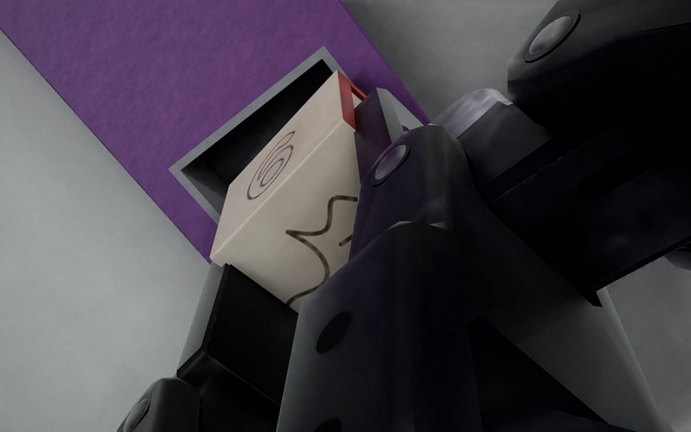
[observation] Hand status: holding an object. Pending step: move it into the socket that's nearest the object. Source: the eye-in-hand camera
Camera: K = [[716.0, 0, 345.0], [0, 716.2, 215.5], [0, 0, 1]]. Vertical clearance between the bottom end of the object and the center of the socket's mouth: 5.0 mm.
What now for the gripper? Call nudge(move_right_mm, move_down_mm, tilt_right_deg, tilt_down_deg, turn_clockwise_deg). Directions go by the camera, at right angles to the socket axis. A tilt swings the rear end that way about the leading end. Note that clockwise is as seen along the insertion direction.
nudge(-6.6, 2.4, -1, -7, 10)

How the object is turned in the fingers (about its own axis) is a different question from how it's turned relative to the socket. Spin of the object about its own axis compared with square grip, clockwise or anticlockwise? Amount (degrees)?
0 deg

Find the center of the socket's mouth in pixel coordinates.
(305, 182)

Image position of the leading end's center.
(339, 177)

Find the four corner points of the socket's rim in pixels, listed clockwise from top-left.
(180, 170), (323, 57), (428, 195), (289, 296)

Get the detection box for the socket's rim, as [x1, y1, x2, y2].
[180, 57, 428, 296]

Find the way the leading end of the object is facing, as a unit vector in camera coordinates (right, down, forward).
[-0.05, -0.42, 0.91]

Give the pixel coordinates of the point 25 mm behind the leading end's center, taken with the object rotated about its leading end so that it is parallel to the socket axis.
(343, 216)

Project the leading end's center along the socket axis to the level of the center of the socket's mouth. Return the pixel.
(338, 170)

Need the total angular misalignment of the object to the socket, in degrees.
7 deg
